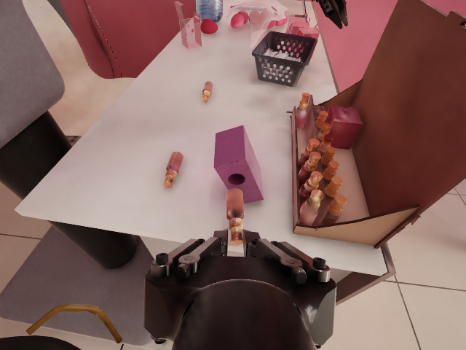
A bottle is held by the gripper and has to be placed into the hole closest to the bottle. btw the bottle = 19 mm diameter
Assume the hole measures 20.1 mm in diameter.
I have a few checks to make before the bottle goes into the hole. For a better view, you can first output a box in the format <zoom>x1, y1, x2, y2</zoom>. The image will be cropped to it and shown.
<zoom>170, 170, 280, 280</zoom>
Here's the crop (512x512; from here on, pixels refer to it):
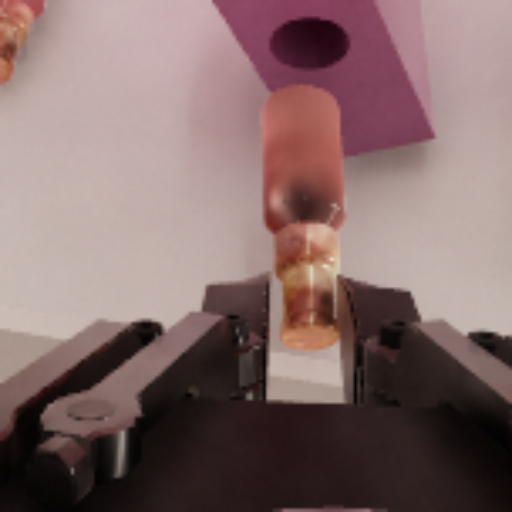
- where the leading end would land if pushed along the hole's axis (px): (298, 61)
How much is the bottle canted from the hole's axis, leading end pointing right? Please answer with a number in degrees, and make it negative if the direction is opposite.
-1
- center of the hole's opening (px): (309, 44)
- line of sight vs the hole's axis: 51 degrees
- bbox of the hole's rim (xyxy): [269, 17, 349, 69]
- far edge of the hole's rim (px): (309, 70)
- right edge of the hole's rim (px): (350, 43)
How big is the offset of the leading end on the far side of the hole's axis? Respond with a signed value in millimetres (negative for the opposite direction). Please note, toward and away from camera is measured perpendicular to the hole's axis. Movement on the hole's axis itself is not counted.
6.7
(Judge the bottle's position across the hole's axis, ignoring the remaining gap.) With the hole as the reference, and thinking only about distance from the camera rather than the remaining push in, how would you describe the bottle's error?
Further from the camera than the target
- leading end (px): (299, 104)
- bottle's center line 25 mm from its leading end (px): (303, 195)
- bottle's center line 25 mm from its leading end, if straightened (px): (301, 194)
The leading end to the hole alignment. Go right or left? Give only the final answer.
right
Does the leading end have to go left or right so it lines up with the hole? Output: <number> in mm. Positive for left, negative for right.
-2.8
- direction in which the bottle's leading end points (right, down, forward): [-0.03, -0.77, 0.64]
